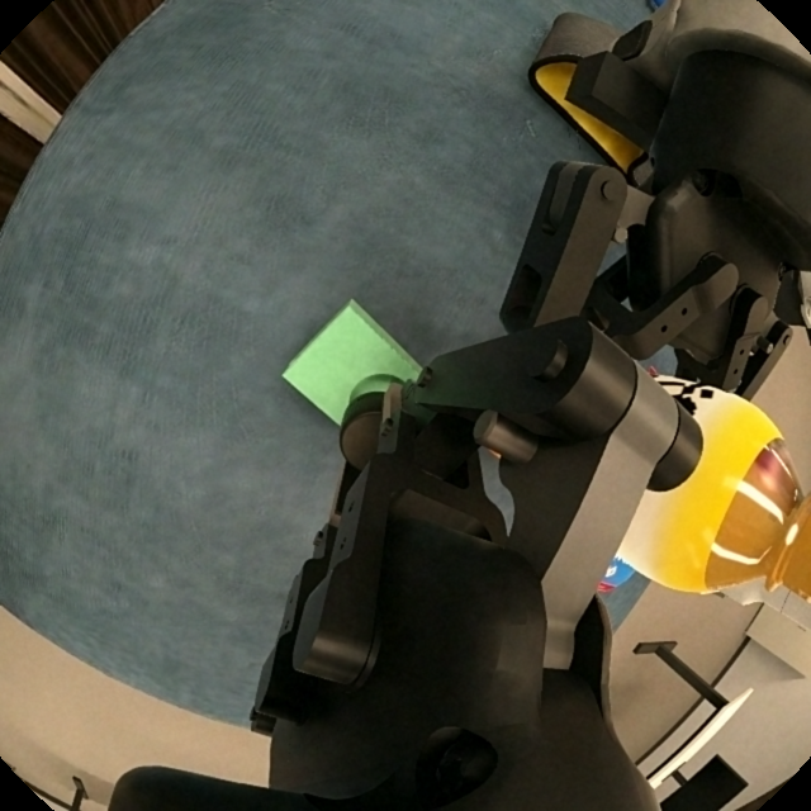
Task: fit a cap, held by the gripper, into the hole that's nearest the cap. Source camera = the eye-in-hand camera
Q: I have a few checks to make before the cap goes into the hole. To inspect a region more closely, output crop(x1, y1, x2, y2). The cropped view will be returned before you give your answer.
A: crop(320, 310, 470, 460)
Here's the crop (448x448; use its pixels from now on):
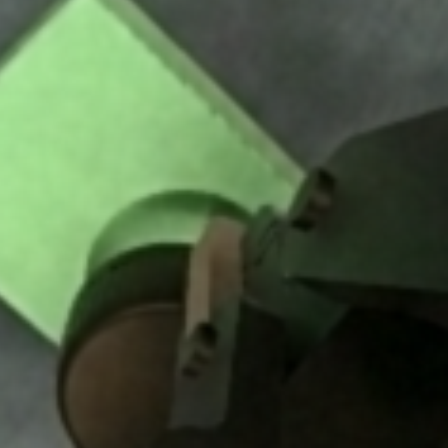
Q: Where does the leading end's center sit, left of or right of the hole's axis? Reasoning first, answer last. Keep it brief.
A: Leading end at [171, 338], hole at [184, 283]
Gap along the axis ≈ 20.9 mm
Pushed straight in, it lands at [171, 273]
Its miss has a component of 12.8 px left
Scale that way ≈ 6.5 px/mm
Offset = 12.8 / 6.5 = 2.0 mm
So: left
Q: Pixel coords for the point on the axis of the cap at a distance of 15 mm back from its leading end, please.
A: [169, 395]
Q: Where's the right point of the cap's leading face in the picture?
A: [277, 337]
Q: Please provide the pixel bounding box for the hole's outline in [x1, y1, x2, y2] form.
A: [84, 189, 284, 370]
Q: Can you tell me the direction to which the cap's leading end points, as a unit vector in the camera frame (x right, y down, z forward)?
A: [-0.05, -0.43, 0.90]
